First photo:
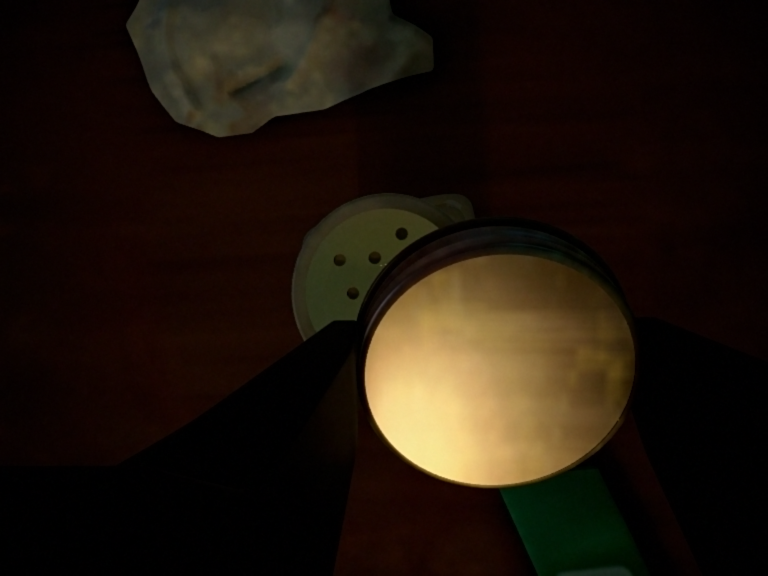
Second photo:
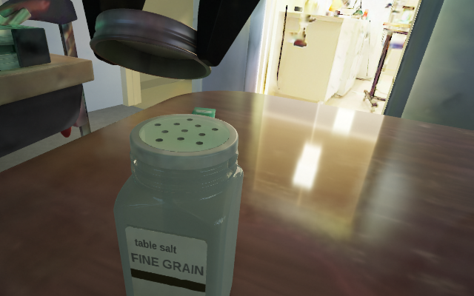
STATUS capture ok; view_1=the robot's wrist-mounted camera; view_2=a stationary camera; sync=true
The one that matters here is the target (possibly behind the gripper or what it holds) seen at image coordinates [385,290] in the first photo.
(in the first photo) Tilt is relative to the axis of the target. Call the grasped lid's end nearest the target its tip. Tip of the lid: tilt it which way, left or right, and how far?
6° to the right

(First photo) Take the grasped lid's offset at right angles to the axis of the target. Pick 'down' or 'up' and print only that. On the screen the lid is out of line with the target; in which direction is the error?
down

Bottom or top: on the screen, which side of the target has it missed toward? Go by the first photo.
bottom

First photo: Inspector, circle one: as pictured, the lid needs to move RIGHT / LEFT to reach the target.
Left

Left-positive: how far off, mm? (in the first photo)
-20 mm

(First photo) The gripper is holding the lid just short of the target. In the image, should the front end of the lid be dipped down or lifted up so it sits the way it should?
down

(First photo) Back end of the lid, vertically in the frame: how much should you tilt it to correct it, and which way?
27°, up
